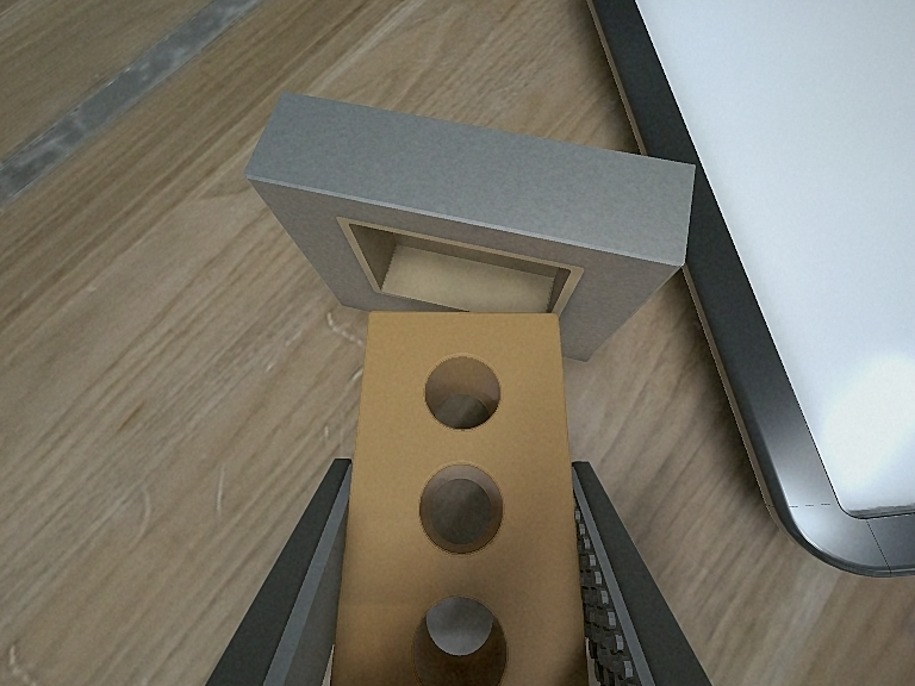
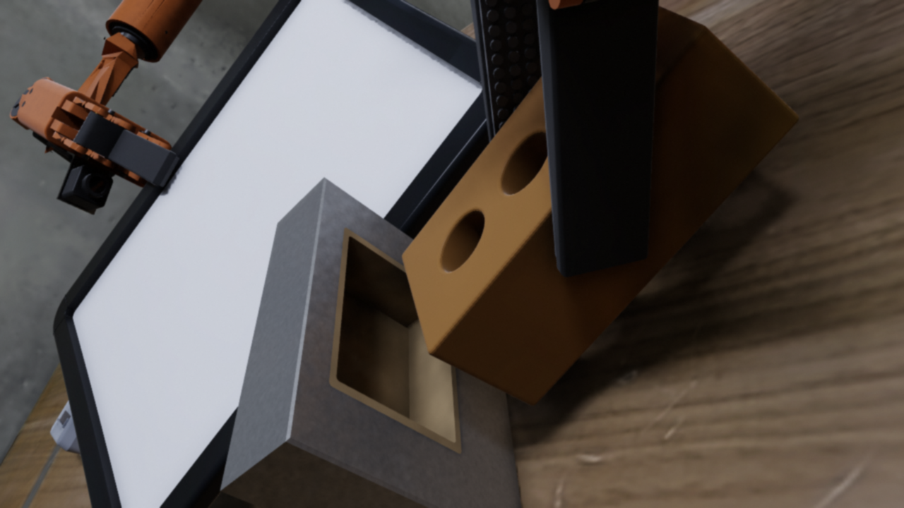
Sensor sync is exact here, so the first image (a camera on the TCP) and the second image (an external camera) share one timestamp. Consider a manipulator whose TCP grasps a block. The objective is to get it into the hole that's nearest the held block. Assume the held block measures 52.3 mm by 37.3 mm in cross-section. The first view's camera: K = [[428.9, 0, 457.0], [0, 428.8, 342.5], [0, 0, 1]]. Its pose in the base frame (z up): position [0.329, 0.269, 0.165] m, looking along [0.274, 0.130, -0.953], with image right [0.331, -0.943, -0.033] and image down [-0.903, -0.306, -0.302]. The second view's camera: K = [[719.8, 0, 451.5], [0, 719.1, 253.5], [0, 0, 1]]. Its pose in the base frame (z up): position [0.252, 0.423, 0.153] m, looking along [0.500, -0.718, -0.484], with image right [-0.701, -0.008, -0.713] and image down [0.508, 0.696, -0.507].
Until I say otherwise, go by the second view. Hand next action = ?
Swing the block's rear end 12° toward the bottom of the picture and 8° toward the viewer, pivoting on its leading end. Move the block 9.5 mm toward the top of the picture and 11.8 mm toward the viewer. Then push it straight in.
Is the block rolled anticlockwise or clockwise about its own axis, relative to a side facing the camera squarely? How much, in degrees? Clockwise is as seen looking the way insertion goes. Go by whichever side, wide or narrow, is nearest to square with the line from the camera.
32° anticlockwise
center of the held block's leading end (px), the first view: (462, 337)
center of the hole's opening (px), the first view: (459, 282)
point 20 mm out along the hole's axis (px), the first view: (441, 346)
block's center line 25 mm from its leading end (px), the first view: (462, 416)
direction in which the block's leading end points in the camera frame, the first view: [0.02, -0.92, 0.38]
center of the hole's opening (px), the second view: (399, 333)
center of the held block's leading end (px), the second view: (462, 327)
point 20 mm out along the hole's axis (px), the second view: (447, 296)
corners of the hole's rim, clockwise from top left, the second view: (349, 235), (446, 299), (456, 443), (336, 379)
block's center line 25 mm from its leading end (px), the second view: (515, 264)
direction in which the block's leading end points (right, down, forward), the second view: [-0.60, 0.75, 0.29]
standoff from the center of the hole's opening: 11.4 mm
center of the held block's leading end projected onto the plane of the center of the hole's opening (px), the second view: (435, 346)
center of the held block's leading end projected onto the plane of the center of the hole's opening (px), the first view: (471, 304)
